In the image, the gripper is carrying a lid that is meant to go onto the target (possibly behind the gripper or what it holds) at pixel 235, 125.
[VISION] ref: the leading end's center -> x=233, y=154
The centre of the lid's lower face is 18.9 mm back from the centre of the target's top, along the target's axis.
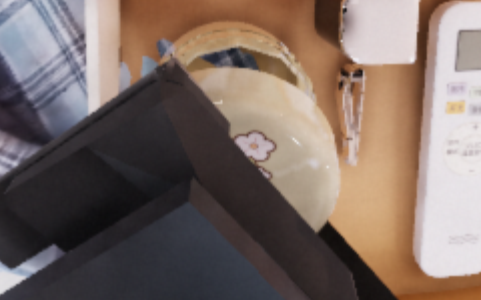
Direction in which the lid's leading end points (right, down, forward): [0.10, -0.45, 0.89]
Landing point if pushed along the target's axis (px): x=228, y=133
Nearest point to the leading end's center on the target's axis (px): x=241, y=145
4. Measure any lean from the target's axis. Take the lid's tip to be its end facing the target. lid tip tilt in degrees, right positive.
14
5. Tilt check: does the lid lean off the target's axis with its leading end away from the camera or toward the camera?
Toward
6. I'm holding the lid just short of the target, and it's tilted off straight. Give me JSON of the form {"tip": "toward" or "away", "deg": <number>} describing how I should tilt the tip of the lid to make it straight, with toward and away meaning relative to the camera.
{"tip": "away", "deg": 12}
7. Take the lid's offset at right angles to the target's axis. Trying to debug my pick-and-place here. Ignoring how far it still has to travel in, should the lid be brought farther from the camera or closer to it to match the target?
Closer
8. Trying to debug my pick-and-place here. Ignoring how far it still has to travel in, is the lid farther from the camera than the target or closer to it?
Farther
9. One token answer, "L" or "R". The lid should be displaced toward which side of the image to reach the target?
R
